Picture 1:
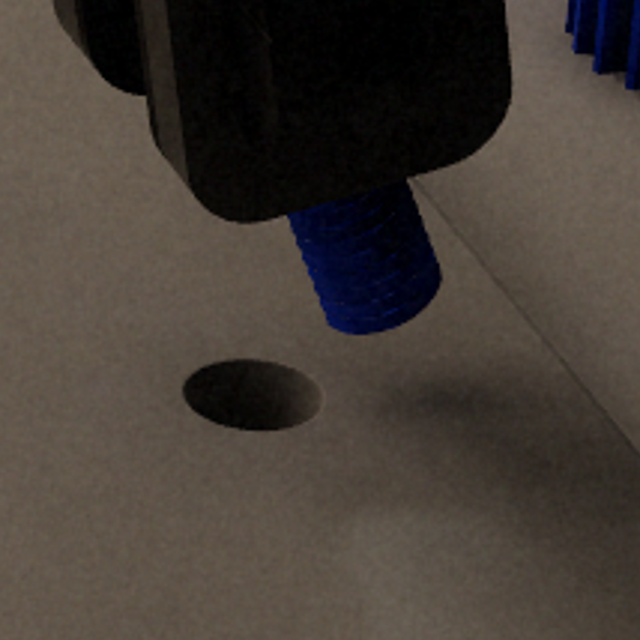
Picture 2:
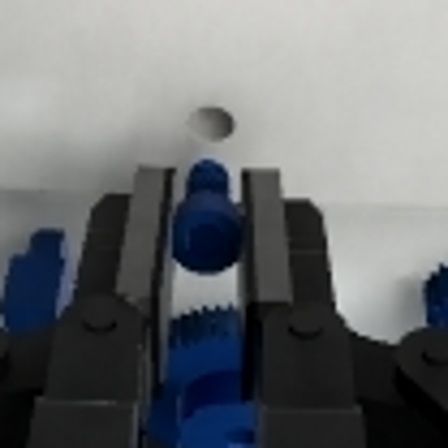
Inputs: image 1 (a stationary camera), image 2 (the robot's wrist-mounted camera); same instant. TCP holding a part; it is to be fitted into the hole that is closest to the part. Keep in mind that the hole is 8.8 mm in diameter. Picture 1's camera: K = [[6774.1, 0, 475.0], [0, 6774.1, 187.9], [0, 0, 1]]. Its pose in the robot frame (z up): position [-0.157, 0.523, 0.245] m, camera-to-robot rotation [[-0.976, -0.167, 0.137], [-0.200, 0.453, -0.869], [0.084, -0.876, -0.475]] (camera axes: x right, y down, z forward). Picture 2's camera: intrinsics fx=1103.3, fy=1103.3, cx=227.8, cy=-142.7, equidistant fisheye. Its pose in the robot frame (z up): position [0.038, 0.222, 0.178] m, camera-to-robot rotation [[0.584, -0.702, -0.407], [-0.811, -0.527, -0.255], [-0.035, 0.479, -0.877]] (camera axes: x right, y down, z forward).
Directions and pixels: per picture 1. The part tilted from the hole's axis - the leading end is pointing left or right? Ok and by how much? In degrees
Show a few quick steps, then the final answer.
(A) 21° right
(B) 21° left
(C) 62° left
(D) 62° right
Leading end at (384, 295)
10 mm back along its center line: (339, 177)
If it were straight, that would be at (395, 162)
The difference has a component of 55.4 px left
At about 15.41 px/mm, that's 55.4 / 15.41 = 3.6 mm
Its rear end leans asin(3.6 / 10) = 21° that way, so its leading end points right
So: A
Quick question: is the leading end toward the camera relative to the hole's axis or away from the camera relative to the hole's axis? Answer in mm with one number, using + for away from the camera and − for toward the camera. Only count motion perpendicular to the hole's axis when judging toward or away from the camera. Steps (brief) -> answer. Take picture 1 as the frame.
Picture 1: leading end at (384, 295), hole at (253, 393)
Picture 2: leading end at (208, 179), hole at (210, 124)
Let g be the gap along the axis, d the offset away from picture 1's camera, and s the offset to the right in picture 1
s ≈ 8.0 mm
In picture 1 it looks 7.1 mm out along the axis: 0.86 g + 0.5 d - 0.01 s = 7.1
In picture 2 it looks 0.3 mm across the axis (right is positive): 0.93 d - 0.37 s = 0.3
Solving: g = 6.3 mm, d = 3.5 mm
So: 3.5
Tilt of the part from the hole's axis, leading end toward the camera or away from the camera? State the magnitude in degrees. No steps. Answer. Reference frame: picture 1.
away, 8°
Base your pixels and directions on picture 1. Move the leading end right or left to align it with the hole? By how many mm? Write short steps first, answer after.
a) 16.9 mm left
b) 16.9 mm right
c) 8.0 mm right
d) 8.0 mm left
Leading end at (384, 295), hole at (253, 393)
Gap along the axis ≈ 6.1 mm
Pushed straight in, it lands at (376, 376)
Its miss has a component of 121.3 px right
Scale that way ≈ 15.19 px/mm
Offset = 121.3 / 15.19 = 8.0 mm
So: d
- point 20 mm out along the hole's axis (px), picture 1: (274, 125)
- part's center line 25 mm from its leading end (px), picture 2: (206, 235)
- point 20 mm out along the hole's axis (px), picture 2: (205, 199)
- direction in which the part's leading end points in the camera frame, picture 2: [-0.01, -0.11, 0.99]
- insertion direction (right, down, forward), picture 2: [0.04, -0.48, 0.88]
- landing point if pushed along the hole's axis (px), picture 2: (210, 157)
